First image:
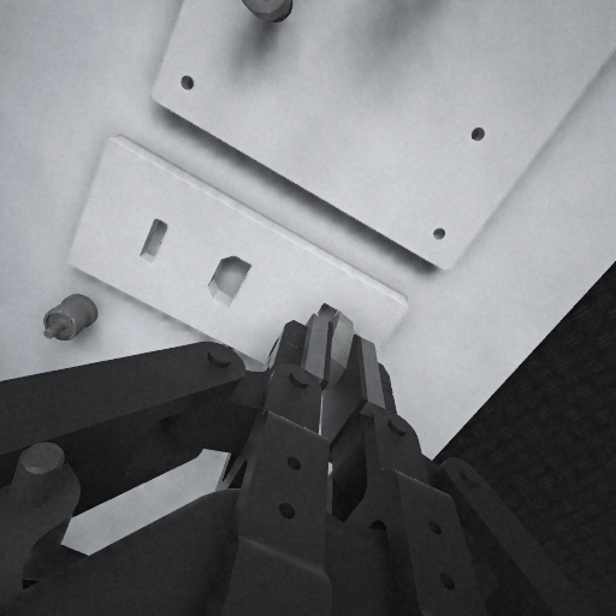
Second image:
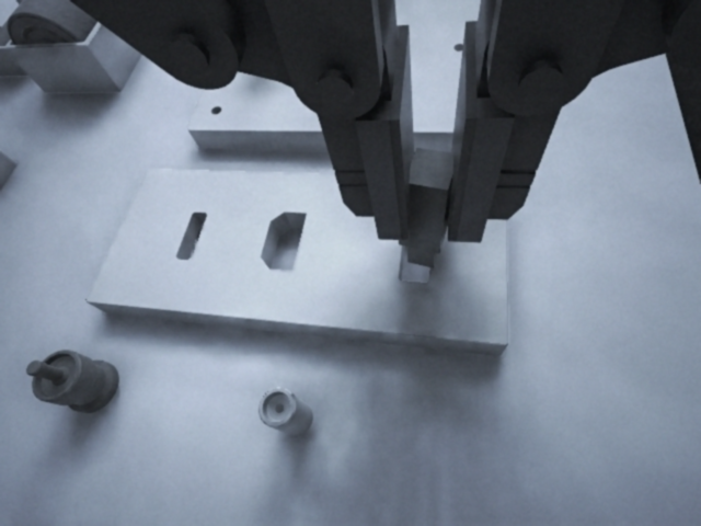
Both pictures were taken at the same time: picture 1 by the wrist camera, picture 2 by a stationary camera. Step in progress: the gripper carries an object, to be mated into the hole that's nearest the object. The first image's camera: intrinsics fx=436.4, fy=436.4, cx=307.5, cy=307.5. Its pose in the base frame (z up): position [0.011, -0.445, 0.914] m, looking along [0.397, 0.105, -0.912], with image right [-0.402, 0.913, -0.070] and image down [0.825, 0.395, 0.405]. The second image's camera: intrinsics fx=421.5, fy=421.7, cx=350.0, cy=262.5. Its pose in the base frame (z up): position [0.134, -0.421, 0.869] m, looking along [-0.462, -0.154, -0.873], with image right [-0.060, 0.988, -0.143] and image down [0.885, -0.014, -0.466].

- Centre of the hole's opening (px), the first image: (319,329)
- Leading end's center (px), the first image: (329,334)
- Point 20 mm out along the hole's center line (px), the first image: (316,356)
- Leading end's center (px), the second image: (429,234)
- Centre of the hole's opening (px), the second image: (416,247)
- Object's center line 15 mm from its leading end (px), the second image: (430,199)
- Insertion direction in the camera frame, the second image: [0.14, 0.47, 0.87]
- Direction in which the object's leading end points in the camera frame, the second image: [0.15, 0.47, 0.87]
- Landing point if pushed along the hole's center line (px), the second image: (429,242)
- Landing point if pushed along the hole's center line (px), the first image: (329,329)
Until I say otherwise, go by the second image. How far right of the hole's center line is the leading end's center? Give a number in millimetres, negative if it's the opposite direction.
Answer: +3.3
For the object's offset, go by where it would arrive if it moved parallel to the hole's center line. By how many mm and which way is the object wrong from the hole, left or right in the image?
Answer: 3.3 mm right
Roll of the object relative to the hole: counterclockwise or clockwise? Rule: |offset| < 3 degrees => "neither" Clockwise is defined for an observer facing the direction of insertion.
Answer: Clockwise
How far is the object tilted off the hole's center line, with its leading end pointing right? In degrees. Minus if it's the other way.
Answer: 0
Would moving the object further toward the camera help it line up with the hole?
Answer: Yes
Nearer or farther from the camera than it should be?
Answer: farther
